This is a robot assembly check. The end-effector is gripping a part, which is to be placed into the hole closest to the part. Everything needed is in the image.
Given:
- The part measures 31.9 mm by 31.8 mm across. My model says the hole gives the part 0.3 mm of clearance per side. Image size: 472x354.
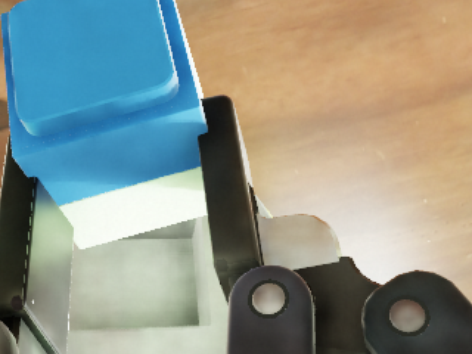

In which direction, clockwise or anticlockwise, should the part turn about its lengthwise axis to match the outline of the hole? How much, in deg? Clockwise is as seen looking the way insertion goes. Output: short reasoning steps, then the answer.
Across its leading end, its midline runs from (70, 182) to (215, 142)
Matched to the hole, that would run from (69, 173) to (216, 150)
So it's rolled about 7° anticlockwise
Answer: clockwise, 7°

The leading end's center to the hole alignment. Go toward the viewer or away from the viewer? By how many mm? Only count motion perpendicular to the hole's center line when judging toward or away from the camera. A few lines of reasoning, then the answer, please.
Leading end at (142, 162), hole at (138, 262)
Gap along the axis ≈ 34.2 mm
Pushed straight in, it lands at (133, 240)
Its miss has a component of 21.2 px away from the viewer
Scale that way ≈ 3.76 px/mm
Offset = 21.2 / 3.76 = 5.6 mm
Answer: toward, 5.6 mm

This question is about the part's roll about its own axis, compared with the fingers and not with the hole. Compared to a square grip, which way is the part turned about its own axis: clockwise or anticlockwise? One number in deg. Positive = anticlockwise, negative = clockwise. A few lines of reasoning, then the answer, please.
Across its leading end, its midline runs from (70, 182) to (215, 142)
Square in the fingers, that would run from (69, 175) to (216, 148)
So it's rolled about 6° anticlockwise
Answer: 6

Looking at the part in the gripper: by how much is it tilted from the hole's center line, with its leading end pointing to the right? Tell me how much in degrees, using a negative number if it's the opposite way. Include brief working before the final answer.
Leading end at (142, 162)
30 mm back along its center line: (105, 83)
If it were straight, that would be at (153, 70)
The difference has a component of 45.3 px to the left
At about 5.48 px/mm, that's 45.3 / 5.48 = 8.3 mm
Its tail end leans asin(8.3 / 30) = 16° that way, so its leading end points to the right
Answer: 16

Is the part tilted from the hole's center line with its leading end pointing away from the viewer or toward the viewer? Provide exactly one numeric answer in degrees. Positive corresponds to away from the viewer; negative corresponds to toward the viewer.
7

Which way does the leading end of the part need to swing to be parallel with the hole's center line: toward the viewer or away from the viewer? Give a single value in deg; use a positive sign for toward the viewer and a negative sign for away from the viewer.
7

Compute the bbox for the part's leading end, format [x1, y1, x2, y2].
[62, 82, 232, 250]

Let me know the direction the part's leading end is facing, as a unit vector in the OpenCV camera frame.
[0.16, 0.57, 0.81]

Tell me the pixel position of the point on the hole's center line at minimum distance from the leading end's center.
(148, 185)
